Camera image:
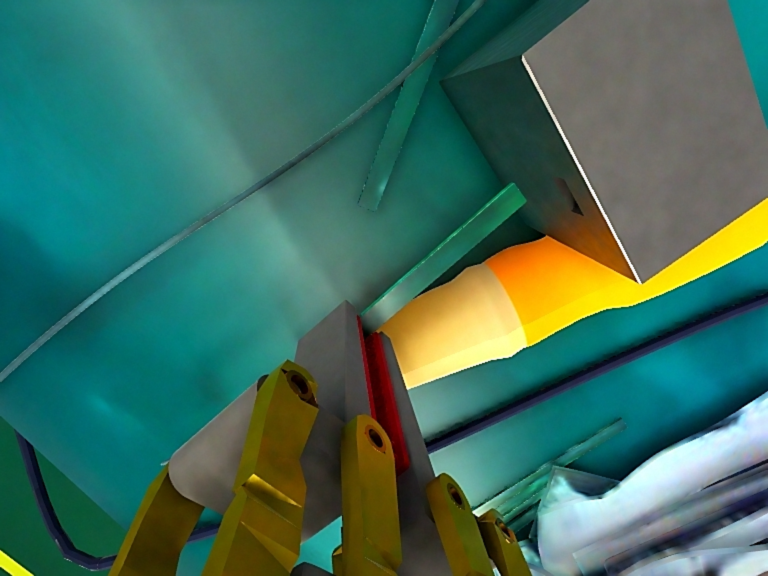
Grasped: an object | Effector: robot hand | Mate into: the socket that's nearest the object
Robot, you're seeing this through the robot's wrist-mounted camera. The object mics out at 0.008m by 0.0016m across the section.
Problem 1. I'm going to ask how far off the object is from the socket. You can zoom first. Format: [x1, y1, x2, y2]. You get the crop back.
[400, 90, 590, 280]
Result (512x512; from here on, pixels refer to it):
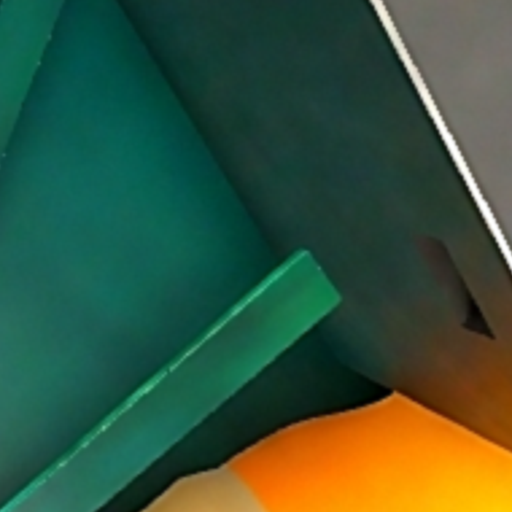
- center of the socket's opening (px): (452, 285)
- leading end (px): (322, 273)
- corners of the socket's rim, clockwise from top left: (408, 231), (441, 239), (496, 340), (461, 327)
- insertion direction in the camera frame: [0.79, -0.60, -0.13]
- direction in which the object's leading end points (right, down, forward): [0.74, -0.65, -0.20]
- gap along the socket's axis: 8 mm
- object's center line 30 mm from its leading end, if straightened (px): (111, 432)
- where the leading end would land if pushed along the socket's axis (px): (381, 229)

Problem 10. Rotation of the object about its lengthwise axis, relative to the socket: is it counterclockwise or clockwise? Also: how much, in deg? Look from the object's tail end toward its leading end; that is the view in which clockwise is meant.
clockwise, 5°

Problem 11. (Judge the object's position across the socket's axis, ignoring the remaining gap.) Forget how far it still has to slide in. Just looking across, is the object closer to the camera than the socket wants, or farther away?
farther away

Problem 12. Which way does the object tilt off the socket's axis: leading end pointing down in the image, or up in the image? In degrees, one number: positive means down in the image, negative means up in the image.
-4

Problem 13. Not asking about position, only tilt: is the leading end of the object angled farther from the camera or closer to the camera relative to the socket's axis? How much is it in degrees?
closer, 4°

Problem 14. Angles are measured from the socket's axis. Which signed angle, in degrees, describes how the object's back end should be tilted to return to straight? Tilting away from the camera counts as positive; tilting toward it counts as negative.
-4°
